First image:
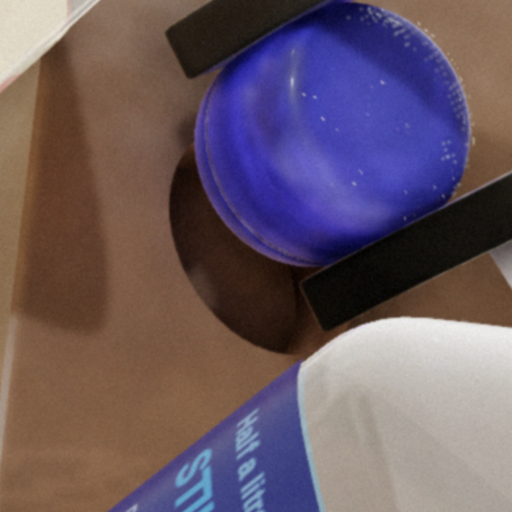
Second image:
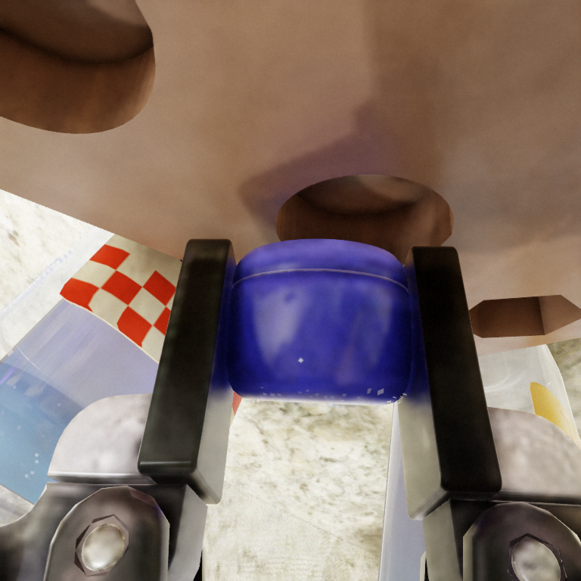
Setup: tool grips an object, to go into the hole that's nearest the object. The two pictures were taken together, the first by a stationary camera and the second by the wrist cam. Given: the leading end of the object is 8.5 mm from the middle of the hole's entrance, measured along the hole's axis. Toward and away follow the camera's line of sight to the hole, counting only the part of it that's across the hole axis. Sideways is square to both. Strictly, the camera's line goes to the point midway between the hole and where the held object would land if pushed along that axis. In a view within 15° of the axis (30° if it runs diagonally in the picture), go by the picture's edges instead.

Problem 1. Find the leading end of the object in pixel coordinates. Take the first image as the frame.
[287, 162]
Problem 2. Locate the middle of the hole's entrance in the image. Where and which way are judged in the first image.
[268, 240]
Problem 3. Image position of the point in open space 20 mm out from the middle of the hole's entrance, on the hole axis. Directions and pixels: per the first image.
[366, 184]
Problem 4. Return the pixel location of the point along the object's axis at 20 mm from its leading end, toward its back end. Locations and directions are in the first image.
[371, 113]
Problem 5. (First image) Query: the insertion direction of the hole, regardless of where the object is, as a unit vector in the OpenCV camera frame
[-0.64, 0.34, 0.69]
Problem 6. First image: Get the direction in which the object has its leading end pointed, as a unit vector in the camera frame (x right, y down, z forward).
[-0.53, 0.26, 0.81]
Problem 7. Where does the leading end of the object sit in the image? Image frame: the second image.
[319, 266]
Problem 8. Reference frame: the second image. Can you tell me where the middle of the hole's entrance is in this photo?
[362, 231]
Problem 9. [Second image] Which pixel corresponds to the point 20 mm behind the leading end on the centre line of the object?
[316, 382]
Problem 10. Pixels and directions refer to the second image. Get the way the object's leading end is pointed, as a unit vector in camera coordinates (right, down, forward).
[0.04, -0.97, 0.25]
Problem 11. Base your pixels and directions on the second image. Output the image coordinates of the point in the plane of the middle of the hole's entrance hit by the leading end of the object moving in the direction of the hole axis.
[321, 225]
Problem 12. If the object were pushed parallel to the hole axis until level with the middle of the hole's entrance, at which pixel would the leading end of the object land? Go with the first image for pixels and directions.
[247, 186]
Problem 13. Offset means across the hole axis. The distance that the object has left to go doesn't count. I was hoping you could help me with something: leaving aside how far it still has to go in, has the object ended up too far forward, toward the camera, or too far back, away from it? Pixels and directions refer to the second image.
forward
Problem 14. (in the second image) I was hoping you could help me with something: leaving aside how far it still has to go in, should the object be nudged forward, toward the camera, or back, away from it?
back
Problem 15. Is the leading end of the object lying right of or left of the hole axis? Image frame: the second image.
left
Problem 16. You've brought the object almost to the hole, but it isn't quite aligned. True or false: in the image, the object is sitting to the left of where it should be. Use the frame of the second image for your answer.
True
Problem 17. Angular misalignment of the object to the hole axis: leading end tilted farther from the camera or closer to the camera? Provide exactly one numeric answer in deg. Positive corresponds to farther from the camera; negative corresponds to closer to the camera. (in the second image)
-10
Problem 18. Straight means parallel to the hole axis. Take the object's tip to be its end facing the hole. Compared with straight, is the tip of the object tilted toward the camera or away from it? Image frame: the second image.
The tip is tilted 10° toward the camera.
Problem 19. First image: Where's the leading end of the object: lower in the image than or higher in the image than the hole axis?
higher
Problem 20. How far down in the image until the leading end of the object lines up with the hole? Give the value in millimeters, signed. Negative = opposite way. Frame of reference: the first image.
7.5
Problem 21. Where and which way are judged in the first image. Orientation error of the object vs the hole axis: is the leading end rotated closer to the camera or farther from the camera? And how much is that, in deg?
farther, 10 degrees
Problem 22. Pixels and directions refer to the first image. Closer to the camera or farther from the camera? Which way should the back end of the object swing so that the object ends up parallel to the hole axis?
farther
